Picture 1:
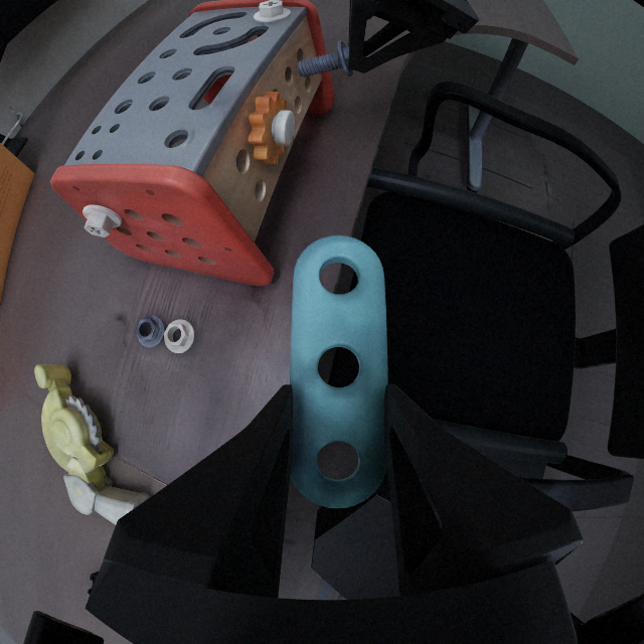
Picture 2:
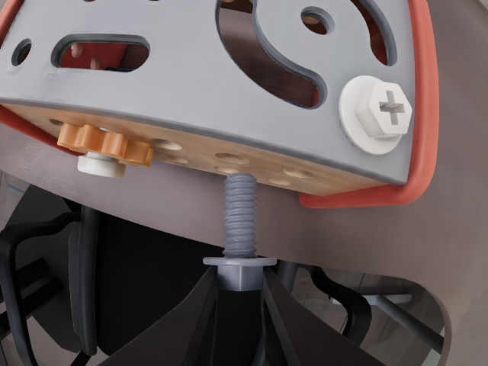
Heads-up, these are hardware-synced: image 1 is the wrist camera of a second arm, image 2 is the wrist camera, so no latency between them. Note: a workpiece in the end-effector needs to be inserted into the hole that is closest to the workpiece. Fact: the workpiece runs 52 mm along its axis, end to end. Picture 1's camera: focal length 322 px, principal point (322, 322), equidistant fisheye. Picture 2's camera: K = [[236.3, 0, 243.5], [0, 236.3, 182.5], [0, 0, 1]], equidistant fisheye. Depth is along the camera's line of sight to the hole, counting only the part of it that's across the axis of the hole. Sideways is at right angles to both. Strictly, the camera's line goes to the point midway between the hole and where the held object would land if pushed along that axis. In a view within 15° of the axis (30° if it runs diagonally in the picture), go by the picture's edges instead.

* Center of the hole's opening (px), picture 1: (288, 76)
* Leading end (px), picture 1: (299, 69)
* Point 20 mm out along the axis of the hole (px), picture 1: (311, 74)
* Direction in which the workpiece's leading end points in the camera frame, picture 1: [-0.93, 0.01, 0.36]
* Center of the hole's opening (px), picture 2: (232, 158)
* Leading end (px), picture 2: (241, 176)
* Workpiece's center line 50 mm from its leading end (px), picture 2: (240, 283)
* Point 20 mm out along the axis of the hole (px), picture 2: (224, 197)
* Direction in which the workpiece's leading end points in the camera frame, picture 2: [0.01, -0.95, 0.30]
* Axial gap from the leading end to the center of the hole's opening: 9 mm
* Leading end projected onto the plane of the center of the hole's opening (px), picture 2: (245, 160)
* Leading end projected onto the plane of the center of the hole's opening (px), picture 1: (290, 70)
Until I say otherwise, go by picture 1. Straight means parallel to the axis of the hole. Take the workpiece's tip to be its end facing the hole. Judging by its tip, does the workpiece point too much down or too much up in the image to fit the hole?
down
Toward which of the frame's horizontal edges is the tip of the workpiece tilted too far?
Toward the bottom edge
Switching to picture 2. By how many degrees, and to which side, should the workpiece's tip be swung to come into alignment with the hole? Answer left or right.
10 degrees, right
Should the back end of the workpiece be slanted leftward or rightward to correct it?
It should be slanted leftward.
